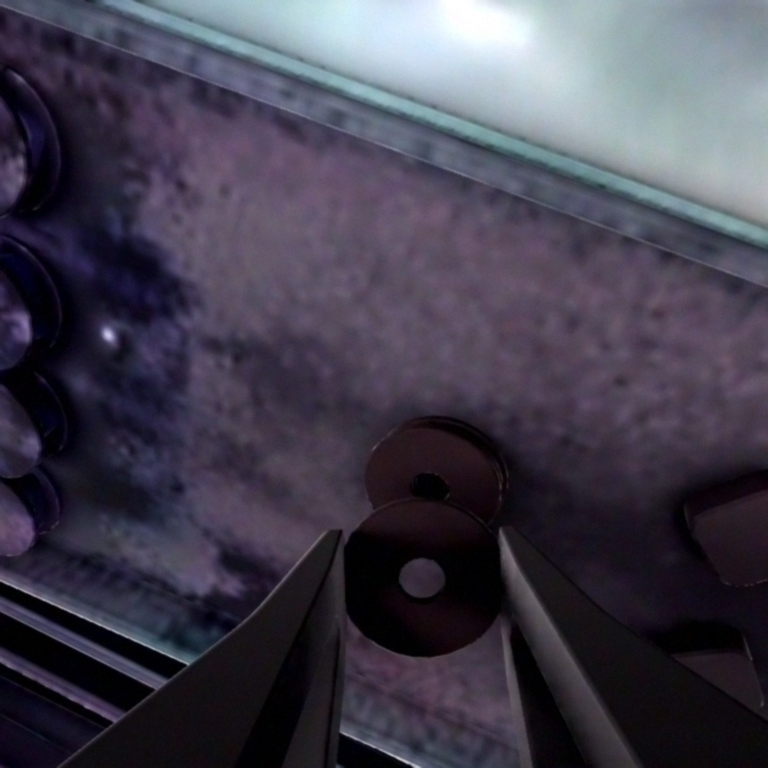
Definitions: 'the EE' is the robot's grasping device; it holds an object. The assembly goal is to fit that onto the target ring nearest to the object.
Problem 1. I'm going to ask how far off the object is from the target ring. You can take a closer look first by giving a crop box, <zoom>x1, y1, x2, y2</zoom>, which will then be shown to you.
<zoom>180, 340, 550, 710</zoom>
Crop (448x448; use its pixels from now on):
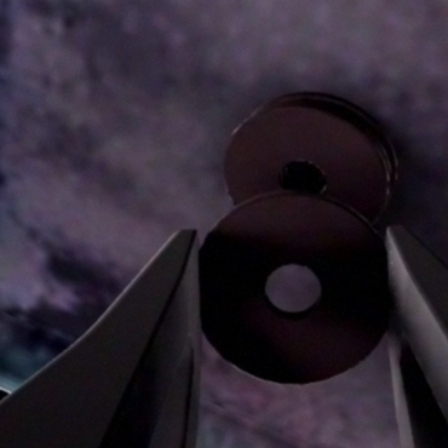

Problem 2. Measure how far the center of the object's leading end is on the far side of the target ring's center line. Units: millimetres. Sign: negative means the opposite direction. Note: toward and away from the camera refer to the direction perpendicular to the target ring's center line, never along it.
0.4

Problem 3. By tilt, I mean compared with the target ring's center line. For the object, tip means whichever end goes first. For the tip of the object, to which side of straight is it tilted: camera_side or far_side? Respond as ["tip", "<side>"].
["tip", "far_side"]

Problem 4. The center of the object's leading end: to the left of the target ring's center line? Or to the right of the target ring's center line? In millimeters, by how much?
3.1 mm right

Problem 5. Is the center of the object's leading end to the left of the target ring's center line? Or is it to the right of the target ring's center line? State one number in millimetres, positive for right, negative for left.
3.1

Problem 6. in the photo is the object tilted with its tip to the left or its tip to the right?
left

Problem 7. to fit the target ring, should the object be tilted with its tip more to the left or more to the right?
right

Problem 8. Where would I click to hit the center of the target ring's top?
[302, 181]

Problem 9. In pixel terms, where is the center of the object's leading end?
[292, 285]

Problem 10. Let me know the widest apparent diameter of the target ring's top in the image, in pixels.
169

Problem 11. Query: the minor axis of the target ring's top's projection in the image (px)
135

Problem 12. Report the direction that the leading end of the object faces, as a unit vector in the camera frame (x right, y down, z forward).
[0.04, -0.14, 0.99]

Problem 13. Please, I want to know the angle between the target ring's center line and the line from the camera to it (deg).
36

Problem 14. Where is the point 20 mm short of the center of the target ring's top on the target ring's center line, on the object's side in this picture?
[279, 257]

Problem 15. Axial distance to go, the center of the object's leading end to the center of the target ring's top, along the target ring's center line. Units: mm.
24.4 mm

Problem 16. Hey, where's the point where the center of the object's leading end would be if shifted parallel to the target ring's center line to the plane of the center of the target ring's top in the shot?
[319, 188]
